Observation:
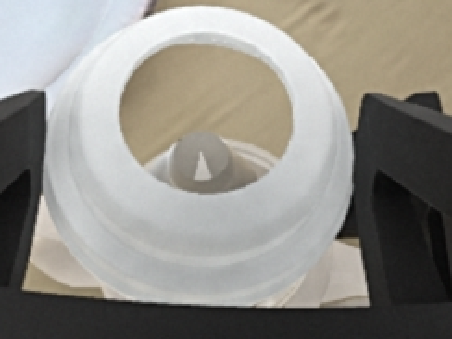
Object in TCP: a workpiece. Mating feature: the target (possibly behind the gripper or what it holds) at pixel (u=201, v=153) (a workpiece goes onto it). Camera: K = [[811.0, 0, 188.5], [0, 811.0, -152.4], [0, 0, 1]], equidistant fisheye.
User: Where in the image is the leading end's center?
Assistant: [197, 164]
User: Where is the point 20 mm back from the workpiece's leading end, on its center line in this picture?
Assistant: [206, 119]
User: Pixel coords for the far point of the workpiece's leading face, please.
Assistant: [195, 30]
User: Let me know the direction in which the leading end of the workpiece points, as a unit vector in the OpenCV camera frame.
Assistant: [-0.05, 0.66, 0.75]
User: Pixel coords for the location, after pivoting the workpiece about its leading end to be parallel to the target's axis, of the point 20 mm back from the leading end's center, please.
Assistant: [195, 110]
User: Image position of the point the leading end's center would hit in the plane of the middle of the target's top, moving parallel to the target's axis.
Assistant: [197, 172]
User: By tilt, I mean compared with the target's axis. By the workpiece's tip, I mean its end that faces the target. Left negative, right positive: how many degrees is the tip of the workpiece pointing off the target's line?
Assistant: -4°
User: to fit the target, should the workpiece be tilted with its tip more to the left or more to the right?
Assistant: right
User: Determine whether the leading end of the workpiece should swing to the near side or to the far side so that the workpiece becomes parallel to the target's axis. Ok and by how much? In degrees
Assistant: near side, 4°
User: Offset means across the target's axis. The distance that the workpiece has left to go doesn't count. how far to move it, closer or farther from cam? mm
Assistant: farther, 3.6 mm
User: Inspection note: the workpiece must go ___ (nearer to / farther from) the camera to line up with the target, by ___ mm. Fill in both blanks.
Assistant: Farther from, 3.6 mm
